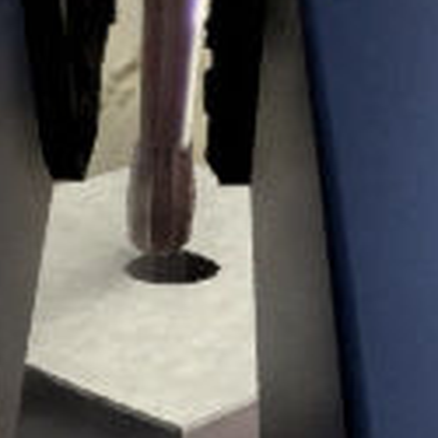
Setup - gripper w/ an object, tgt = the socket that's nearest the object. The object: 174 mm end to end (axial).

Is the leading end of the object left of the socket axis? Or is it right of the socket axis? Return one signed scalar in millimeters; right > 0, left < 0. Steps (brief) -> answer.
Leading end at (159, 250), socket at (172, 266)
Gap along the axis ≈ 1.0 mm
Pushed straight in, it lands at (159, 256)
Its miss has a component of 12.6 px left
Scale that way ≈ 8.22 px/mm
Offset = 12.6 / 8.22 = 1.5 mm
Answer: -1.5
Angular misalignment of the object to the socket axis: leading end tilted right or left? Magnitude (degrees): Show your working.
Leading end at (159, 250)
20 mm back along its center line: (160, 118)
If it were straight, that would be at (159, 114)
The difference has a component of 0.8 px right
At about 8.87 px/mm, that's 0.8 / 8.87 = 0.1 mm
Its tail end leans asin(0.1 / 20) = 0° that way
Answer: 0°
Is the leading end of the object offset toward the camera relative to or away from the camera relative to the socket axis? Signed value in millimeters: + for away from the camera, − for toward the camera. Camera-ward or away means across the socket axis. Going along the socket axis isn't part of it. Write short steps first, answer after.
Leading end at (159, 250), socket at (172, 266)
Gap along the axis ≈ 1.0 mm
Pushed straight in, it lands at (159, 256)
Its miss has a component of 10.1 px away from the camera
Scale that way ≈ 4.84 px/mm
Offset = 10.1 / 4.84 = 2.1 mm
Answer: 2.1
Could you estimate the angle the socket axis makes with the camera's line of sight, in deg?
51
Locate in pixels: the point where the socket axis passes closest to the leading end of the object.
(172, 260)
